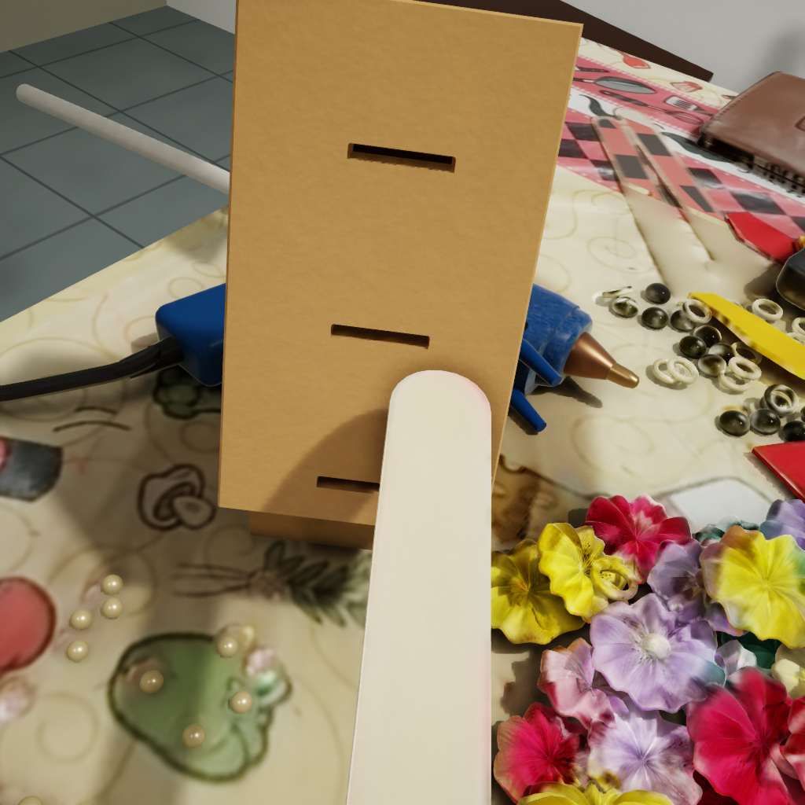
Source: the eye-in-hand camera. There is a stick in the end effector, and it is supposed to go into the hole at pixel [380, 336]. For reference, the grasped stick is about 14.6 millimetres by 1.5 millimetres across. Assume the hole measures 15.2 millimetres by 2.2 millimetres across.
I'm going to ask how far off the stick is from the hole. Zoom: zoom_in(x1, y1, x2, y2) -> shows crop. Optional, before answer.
zoom_in(210, 240, 680, 710)
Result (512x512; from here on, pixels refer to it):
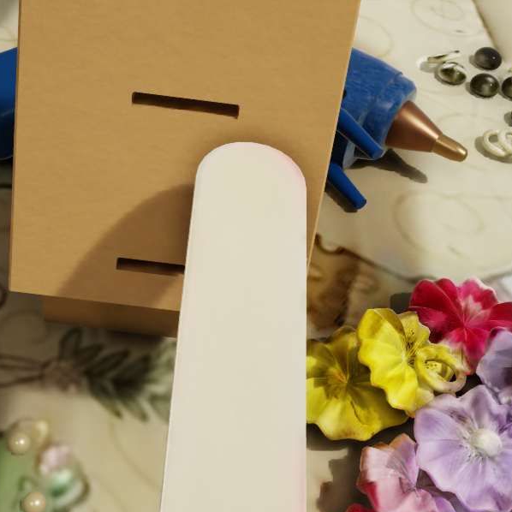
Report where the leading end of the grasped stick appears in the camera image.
x=253, y=145
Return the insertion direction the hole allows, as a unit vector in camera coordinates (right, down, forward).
[0.02, -0.39, 0.92]
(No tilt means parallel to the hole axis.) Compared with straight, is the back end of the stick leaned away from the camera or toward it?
Away from the camera
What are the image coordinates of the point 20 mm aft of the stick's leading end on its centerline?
x=245, y=266
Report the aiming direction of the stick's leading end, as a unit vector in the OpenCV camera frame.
[0.08, -0.75, 0.65]
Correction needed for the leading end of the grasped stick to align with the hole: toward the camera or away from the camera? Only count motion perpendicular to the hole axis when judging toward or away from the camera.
Toward
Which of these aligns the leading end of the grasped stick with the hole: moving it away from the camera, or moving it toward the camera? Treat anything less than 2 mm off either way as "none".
Toward
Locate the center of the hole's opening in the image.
x=185, y=105
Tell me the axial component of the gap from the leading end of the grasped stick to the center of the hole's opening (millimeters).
6.0
